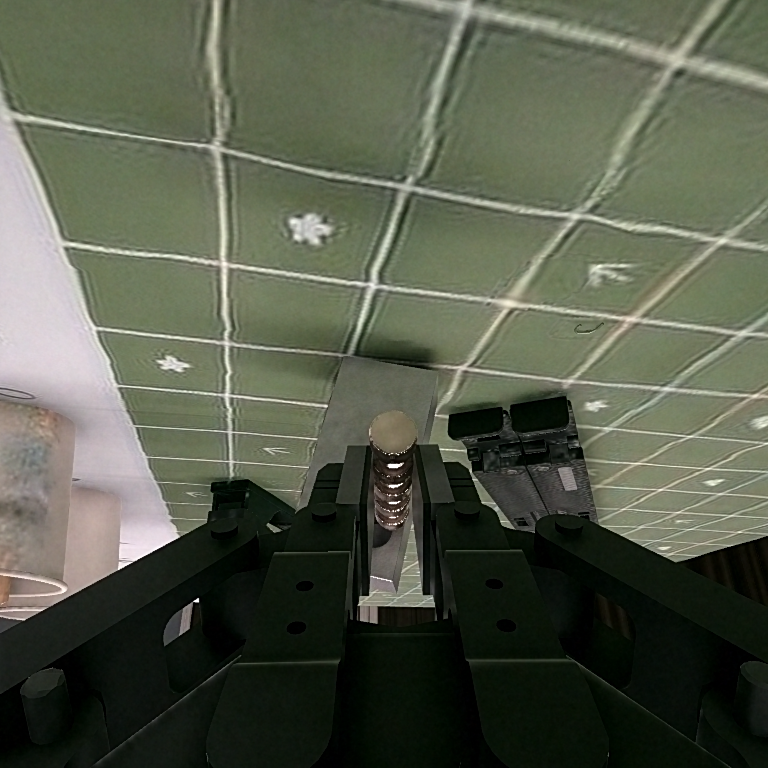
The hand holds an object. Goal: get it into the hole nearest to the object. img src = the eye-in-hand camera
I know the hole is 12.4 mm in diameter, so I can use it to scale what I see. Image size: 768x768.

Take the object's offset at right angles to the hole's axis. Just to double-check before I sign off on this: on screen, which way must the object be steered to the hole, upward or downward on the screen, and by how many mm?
Downward, 3.3 mm

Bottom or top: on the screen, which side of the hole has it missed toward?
top

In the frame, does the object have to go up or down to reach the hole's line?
It has to go down in the frame.

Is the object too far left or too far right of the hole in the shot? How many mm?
Right, 6.2 mm

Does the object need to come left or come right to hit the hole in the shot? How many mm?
Left, 6.2 mm

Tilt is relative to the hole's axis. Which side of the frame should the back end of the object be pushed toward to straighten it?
Left

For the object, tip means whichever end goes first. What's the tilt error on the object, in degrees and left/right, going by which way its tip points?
4° left

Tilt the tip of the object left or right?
Right
